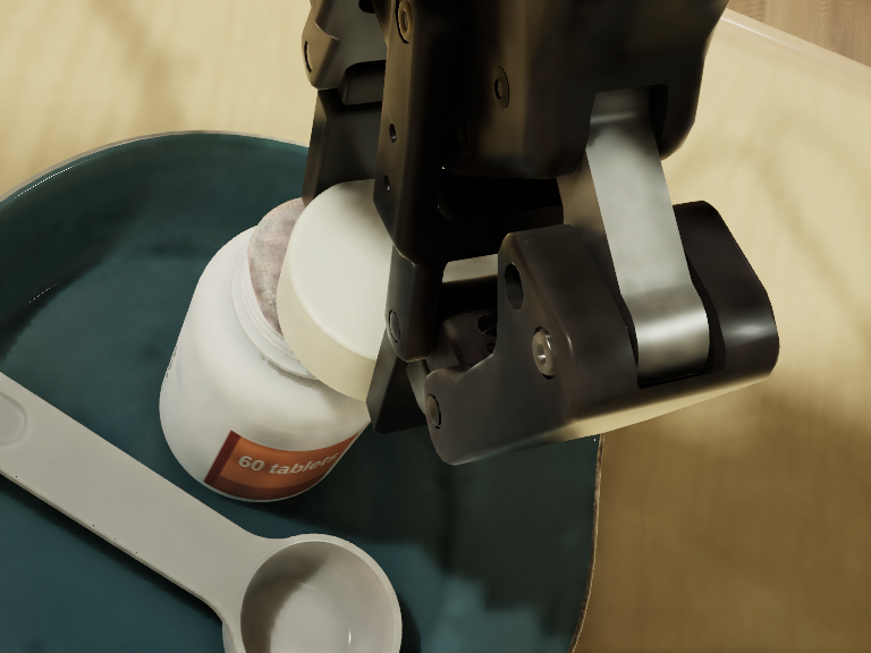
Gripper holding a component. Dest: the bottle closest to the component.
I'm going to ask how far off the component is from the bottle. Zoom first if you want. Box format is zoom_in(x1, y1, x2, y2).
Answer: zoom_in(130, 130, 550, 550)
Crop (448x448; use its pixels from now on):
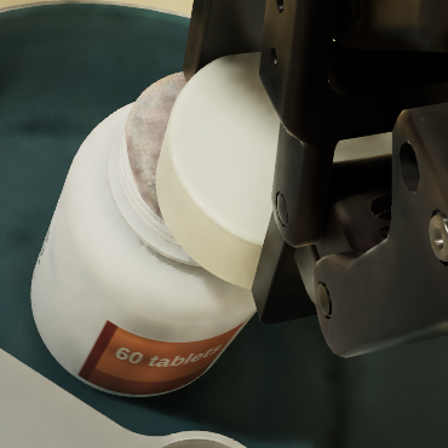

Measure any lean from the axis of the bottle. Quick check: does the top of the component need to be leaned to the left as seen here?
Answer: No.

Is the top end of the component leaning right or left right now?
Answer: Left

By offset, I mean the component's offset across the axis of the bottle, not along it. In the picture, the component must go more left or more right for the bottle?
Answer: More left

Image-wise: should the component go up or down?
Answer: Up

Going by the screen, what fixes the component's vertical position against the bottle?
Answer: Bring it higher

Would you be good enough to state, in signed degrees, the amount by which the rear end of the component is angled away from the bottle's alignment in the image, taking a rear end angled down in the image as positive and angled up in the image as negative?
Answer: -6°

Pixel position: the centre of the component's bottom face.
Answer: (271, 190)

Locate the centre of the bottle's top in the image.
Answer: (220, 151)

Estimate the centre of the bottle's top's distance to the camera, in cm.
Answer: 26.3 cm

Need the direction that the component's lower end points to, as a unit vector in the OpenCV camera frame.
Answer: [-0.23, 0.50, 0.84]

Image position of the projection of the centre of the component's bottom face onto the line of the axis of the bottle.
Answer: (225, 142)
